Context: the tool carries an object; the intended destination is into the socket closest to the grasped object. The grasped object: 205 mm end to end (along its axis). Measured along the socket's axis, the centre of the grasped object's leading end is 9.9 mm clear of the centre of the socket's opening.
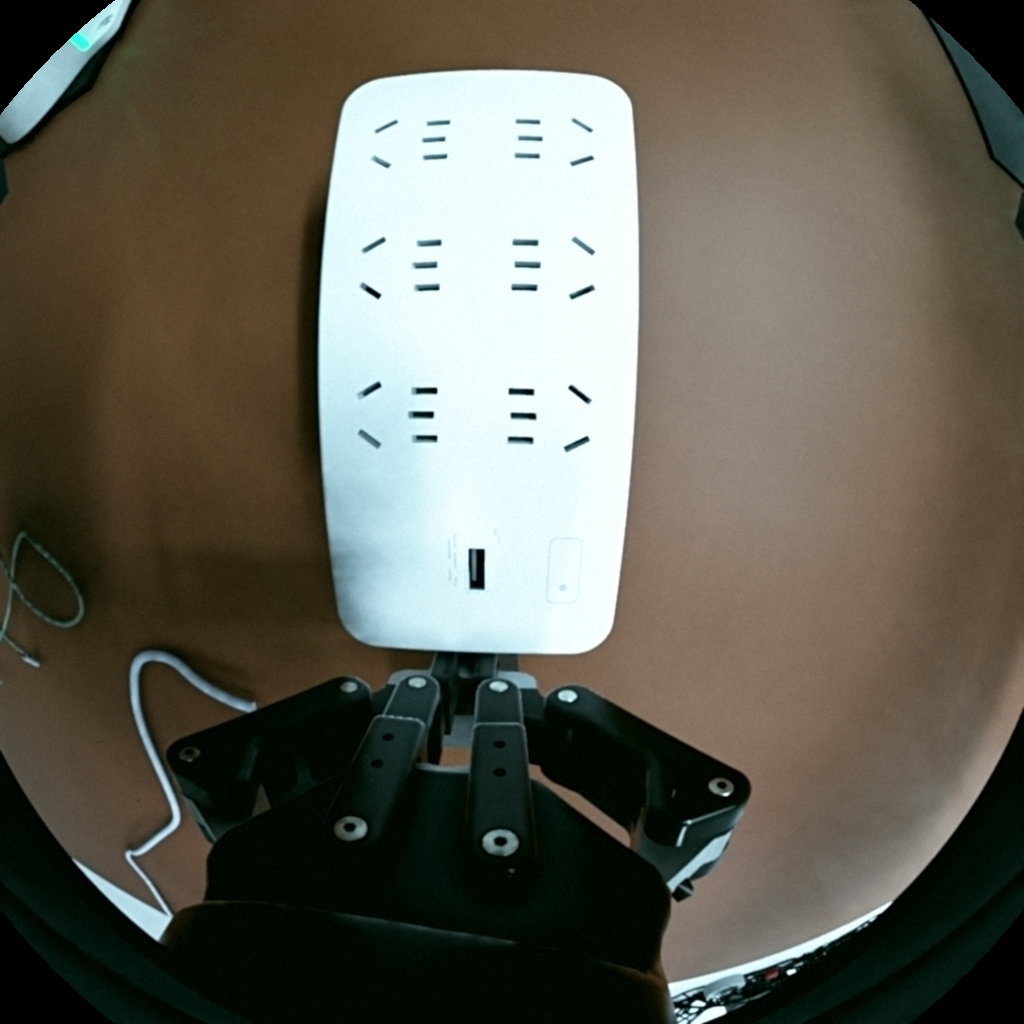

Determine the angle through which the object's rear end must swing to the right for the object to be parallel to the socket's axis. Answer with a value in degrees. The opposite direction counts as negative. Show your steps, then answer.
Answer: Leading end at (469, 672)
50 mm back along its center line: (467, 544)
If it were straight, that would be at (465, 541)
The difference has a component of 1.6 px to the right
At about 3.11 px/mm, that's 1.6 / 3.11 = 0.5 mm
Its rear end leans asin(0.5 / 50) = 1° that way, so its leading end points to the left
Answer: -1
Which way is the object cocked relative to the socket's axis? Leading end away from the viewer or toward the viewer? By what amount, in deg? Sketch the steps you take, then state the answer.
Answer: If it were straight, the object would be seen about 57° from end-on
It's seen about 53° from end-on
Its rear end leans 57 - 53 = 4° toward the viewer, so its leading end points away from the viewer
Answer: Away, 4°
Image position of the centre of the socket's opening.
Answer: (471, 694)
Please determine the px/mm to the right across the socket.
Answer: 2.7
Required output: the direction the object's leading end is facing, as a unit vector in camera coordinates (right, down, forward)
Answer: [-0.03, 0.96, 0.28]
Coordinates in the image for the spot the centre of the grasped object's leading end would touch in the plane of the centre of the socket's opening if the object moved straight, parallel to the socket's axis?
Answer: (470, 693)
